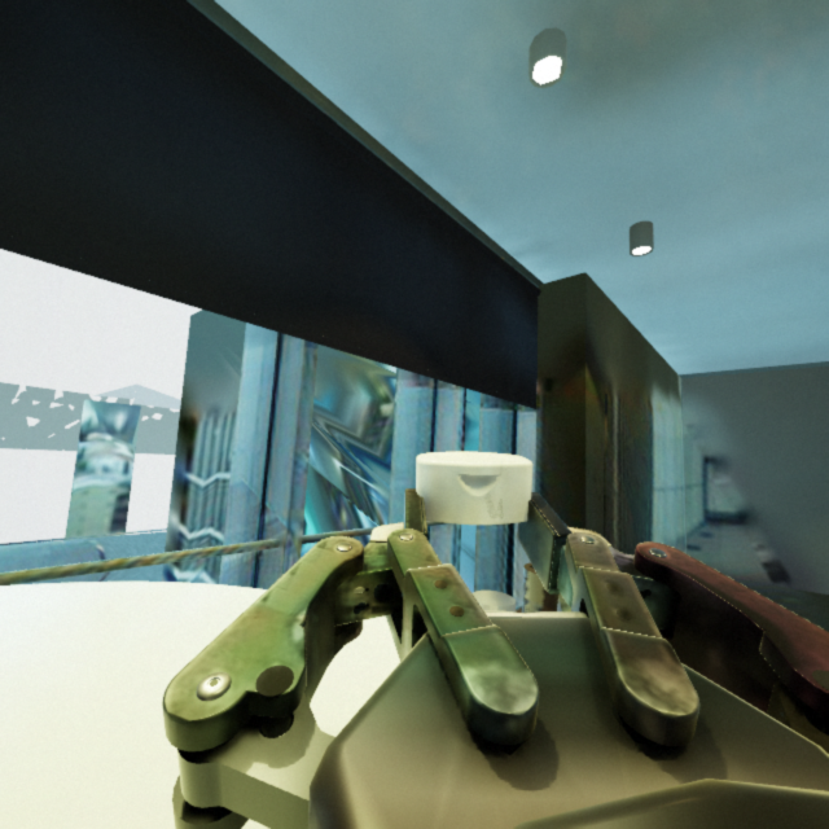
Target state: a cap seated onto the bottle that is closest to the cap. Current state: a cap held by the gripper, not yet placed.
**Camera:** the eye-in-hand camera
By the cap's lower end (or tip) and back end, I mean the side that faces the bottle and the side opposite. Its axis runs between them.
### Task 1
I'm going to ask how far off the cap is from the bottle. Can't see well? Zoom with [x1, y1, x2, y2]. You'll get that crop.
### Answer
[320, 410, 550, 640]
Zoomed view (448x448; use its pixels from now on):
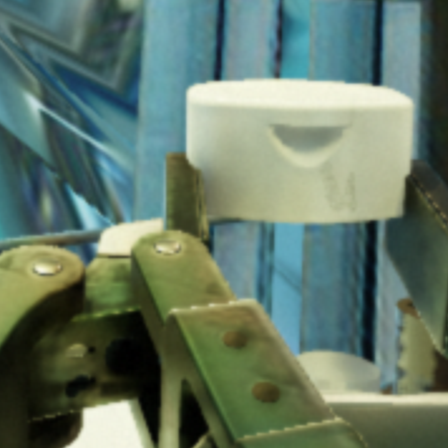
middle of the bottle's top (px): (335, 365)
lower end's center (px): (294, 200)
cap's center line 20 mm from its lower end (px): (297, 106)
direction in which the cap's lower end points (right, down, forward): [-0.02, 1.00, 0.06]
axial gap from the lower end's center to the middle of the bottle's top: 32.4 mm
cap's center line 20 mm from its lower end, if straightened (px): (296, 104)
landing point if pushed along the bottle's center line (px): (291, 361)
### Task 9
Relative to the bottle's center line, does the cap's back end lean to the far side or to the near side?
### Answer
near side
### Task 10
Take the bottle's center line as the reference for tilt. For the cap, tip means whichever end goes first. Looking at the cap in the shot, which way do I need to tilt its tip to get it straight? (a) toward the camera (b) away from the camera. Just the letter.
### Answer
a
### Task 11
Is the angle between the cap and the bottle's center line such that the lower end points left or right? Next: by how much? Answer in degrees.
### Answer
left, 1°
